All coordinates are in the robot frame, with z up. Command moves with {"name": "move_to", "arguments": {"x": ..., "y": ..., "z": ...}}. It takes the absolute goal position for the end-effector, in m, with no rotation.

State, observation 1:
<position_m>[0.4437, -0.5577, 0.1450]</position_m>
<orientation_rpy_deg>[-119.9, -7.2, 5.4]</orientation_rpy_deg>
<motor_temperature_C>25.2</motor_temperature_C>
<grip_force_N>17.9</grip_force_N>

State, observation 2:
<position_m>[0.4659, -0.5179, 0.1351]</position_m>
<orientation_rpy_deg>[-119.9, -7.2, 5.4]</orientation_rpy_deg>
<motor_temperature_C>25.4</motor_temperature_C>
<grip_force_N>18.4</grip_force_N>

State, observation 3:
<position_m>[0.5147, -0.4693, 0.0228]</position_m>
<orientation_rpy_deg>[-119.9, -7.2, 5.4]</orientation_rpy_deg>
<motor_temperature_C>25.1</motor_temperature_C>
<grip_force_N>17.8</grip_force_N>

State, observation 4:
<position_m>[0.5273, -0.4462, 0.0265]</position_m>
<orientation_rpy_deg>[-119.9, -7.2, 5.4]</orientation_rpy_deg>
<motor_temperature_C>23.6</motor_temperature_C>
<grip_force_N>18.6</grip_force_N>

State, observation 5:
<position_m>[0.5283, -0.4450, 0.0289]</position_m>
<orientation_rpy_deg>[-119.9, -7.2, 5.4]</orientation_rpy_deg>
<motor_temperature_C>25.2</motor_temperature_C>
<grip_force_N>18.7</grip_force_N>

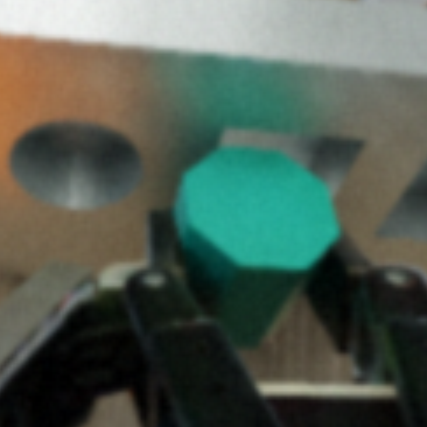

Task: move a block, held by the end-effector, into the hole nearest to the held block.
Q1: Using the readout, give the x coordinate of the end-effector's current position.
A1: 0.5283
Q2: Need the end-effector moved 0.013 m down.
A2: {"name": "move_to", "arguments": {"x": 0.5283, "y": -0.4450, "z": 0.0159}}
